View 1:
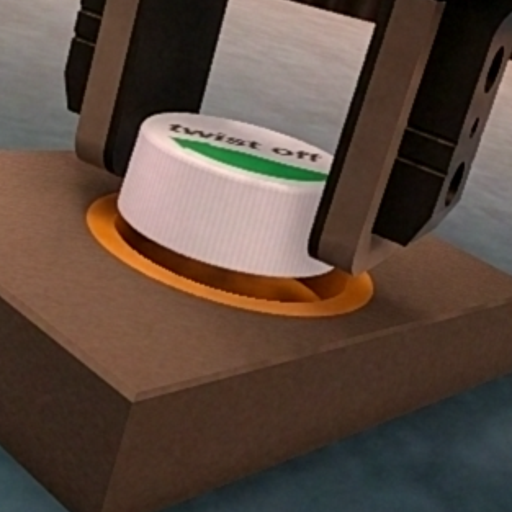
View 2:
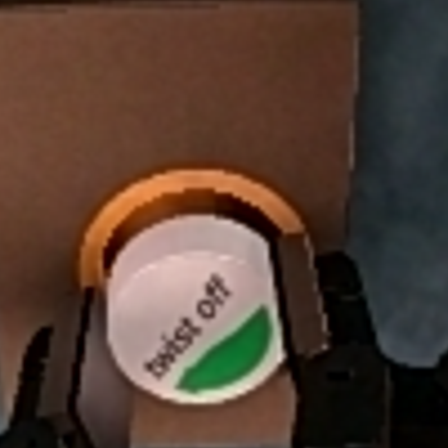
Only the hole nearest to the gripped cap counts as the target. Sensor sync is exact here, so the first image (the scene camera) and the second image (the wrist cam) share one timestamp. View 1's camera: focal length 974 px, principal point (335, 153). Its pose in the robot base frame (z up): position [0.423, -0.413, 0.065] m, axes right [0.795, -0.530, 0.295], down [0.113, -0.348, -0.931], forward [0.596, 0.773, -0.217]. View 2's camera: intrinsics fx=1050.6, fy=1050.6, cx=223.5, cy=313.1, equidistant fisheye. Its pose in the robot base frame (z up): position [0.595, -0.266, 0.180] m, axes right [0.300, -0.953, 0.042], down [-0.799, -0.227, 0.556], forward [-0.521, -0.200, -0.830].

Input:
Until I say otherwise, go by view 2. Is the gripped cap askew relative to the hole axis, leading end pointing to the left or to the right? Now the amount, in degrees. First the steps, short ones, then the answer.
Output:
Leading end at (197, 294)
10 mm back along its center line: (198, 325)
If it were straight, that would be at (199, 325)
The difference has a component of 0.5 px to the left
At about 5.73 px/mm, that's 0.5 / 5.73 = 0.1 mm
Its rear end leans asin(0.1 / 10) = 1° that way, so its leading end points to the right
So: right, 1 degree
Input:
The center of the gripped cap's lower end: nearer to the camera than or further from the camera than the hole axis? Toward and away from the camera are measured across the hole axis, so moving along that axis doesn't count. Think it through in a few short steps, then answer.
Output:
View 2: leading end at (197, 294), hole at (196, 275)
View 1: leading end at (230, 227), hole at (233, 246)
Let g be the gap along the axis, d the offset away from view 2's camera, and s the offset to the right in view 2
s ≈ 0.1 mm
In view 2 it looks 3.4 mm out along the axis: 0.53 g + 0.85 d = 3.4
In view 1 it looks 2.5 mm out along the axis: 0.94 g - 0.26 d - 0.21 s = 2.5
Solving: g = 3.2 mm, d = 2.0 mm
So: further
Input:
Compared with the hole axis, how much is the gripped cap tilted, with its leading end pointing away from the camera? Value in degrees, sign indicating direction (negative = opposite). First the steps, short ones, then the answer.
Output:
If it were straight, the gripped cap would be seen about 33° from end-on
It's seen about 33° from end-on
Its rear end leans 33 - 33 = 0°
So: 0
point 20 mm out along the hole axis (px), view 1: (271, 119)
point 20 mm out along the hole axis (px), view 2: (199, 338)
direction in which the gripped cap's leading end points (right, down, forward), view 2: [-0.03, -0.56, 0.83]
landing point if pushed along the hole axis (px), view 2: (197, 285)
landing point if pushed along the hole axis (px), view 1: (224, 247)
